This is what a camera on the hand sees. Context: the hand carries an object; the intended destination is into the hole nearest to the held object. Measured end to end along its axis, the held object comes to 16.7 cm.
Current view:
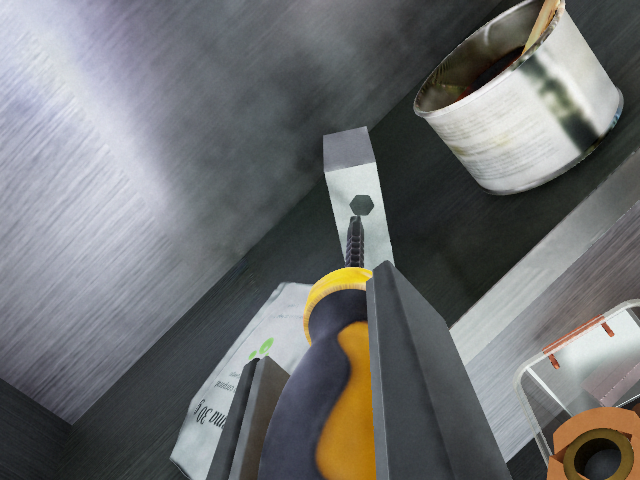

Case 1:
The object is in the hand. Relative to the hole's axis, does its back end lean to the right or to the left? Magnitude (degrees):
left, 3.3°
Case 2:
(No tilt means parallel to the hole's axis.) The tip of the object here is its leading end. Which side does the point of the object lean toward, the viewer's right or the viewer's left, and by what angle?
The viewer's right, 3.3°
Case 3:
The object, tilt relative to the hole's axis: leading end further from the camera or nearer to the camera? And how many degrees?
further, 4.8°
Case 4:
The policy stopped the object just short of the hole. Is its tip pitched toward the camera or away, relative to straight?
Its tip is pitched away from the camera.
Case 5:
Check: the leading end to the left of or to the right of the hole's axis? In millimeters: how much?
left, 2.8 mm
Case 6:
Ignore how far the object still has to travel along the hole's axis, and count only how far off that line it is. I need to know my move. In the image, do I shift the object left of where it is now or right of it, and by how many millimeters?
Right of it, 2.8 mm
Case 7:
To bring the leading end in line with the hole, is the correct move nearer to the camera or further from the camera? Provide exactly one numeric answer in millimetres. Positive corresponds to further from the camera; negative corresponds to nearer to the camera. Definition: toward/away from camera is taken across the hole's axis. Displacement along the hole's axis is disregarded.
-2.3
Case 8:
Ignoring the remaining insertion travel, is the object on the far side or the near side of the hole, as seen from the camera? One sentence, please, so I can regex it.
It is on the far side.
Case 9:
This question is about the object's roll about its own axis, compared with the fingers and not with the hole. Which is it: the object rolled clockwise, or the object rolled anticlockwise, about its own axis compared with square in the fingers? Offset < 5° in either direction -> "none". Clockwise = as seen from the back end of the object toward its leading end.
clockwise
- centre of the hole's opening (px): [361, 205]
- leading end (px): [356, 216]
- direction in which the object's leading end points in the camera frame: [0.07, -0.39, 0.92]
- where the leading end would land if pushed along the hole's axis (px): [355, 211]
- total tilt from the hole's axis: 5.9°
